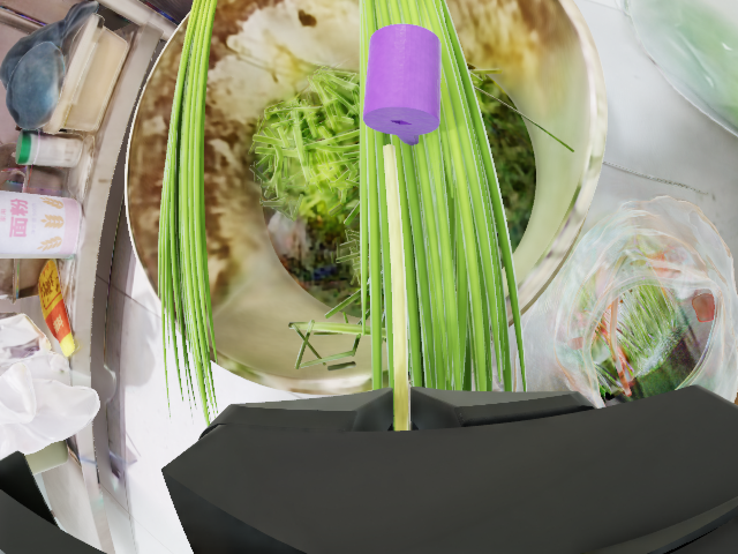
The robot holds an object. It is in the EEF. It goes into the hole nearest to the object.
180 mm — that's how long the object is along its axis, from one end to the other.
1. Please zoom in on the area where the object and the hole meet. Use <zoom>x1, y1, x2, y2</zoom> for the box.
<zoom>350, 80, 490, 220</zoom>
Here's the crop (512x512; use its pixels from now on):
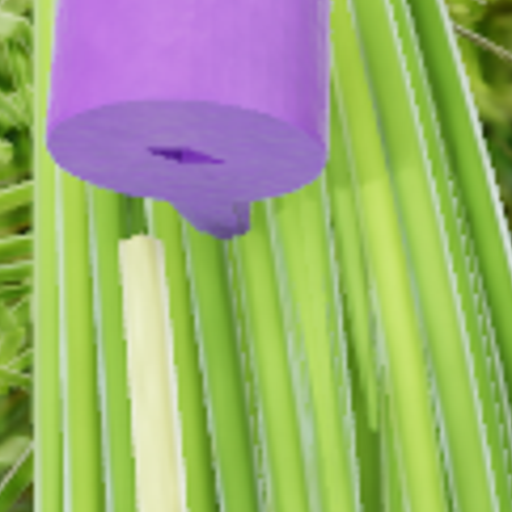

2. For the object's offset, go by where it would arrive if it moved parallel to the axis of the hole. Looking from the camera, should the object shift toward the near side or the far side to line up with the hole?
Near side

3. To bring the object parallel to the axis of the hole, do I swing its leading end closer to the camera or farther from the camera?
closer
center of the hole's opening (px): (185, 155)
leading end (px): (140, 233)
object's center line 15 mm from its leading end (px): (148, 384)
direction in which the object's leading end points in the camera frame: [-0.03, -1.00, 0.04]
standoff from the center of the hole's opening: 5 mm
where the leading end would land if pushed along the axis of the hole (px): (143, 184)
